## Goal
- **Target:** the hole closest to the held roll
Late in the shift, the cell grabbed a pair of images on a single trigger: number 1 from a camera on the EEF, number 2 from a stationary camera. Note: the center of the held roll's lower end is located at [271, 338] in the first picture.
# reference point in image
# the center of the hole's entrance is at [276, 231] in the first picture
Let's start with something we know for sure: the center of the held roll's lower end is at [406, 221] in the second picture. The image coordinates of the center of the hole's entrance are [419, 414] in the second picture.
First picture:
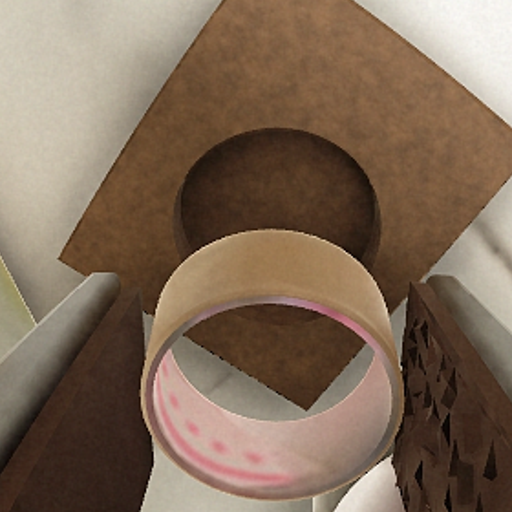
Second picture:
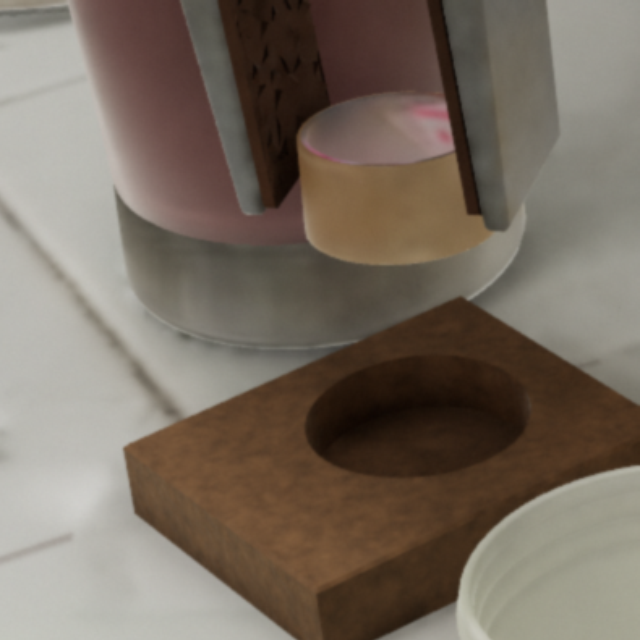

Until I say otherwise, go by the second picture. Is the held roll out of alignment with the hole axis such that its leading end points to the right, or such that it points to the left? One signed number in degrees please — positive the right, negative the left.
-1
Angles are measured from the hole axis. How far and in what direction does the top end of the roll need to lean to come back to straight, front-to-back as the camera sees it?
4° toward the camera
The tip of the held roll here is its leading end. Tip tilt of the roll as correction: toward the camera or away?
As correction, the tip should be tilted 4° away from the camera.
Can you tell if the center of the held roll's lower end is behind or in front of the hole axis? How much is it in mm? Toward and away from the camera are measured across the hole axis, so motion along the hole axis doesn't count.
Behind, 3.9 mm
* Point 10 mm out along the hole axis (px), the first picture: [275, 250]
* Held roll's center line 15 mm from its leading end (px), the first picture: [270, 404]
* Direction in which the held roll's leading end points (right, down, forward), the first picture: [0.00, -0.60, 0.80]
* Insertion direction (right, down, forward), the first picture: [0.01, -0.54, 0.84]
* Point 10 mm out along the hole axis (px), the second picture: [412, 361]
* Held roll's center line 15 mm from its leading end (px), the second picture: [397, 135]
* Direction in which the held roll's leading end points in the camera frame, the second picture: [0.13, 0.89, 0.43]
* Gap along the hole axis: 33.4 mm
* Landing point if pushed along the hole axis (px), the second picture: [430, 400]
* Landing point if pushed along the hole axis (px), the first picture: [274, 254]
